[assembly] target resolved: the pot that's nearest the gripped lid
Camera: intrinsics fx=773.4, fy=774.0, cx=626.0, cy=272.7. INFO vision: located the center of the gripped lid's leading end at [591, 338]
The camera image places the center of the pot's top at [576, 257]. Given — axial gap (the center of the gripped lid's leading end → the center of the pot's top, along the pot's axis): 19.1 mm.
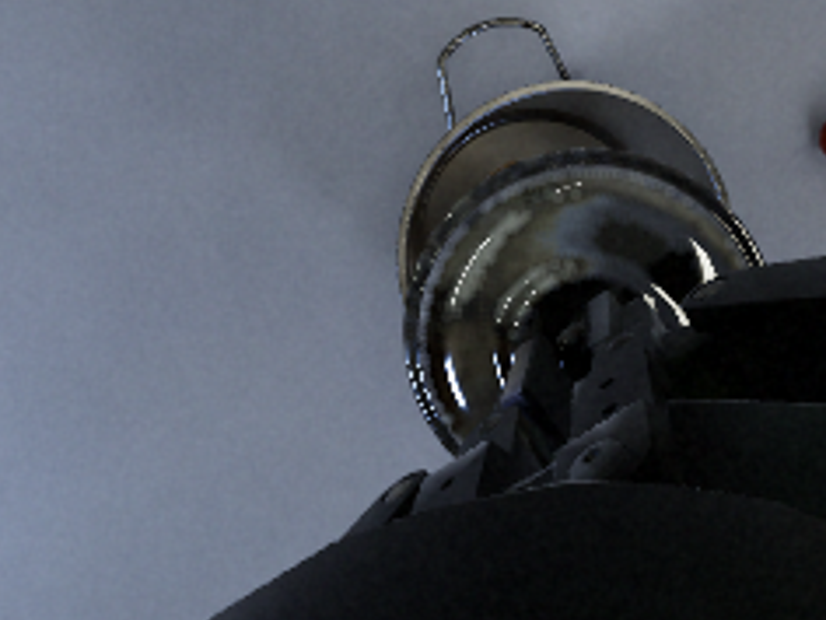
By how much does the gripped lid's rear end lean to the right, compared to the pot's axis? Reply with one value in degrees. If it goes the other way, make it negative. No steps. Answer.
-16
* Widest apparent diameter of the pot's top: 348 px
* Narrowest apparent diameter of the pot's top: 336 px
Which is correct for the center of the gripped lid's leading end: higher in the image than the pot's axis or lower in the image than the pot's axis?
Lower
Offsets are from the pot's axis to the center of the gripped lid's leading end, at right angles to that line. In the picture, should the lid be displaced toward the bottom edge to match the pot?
No
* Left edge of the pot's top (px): [395, 263]
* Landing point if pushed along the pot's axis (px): [576, 323]
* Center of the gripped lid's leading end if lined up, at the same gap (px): [592, 266]
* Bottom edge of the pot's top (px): [578, 425]
